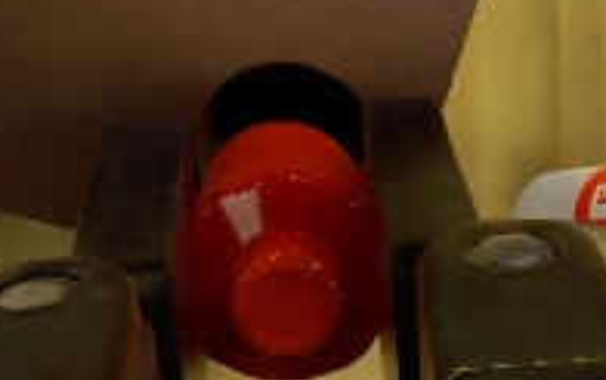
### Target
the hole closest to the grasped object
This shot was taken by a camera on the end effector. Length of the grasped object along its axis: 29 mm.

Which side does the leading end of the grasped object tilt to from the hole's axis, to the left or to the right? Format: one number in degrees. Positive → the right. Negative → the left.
-3.8
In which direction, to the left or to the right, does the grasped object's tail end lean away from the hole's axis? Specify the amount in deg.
right, 3.8°
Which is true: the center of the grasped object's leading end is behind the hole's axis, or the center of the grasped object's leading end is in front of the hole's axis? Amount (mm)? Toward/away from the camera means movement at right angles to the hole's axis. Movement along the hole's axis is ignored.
behind, 4 mm
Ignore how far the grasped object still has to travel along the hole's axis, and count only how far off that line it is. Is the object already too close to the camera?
No
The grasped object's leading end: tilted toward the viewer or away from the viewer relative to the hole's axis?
away
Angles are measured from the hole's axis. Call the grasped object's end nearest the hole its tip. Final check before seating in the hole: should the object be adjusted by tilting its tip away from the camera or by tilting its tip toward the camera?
It should be adjusted by tilting its tip 4.3° toward the camera.
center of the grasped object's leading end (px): (282, 197)
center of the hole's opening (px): (286, 150)
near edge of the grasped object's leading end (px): (297, 121)
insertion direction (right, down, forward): [0.01, -0.37, 0.93]
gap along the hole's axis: 3 mm
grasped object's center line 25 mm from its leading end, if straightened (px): (260, 306)
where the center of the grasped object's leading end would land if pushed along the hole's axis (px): (284, 185)
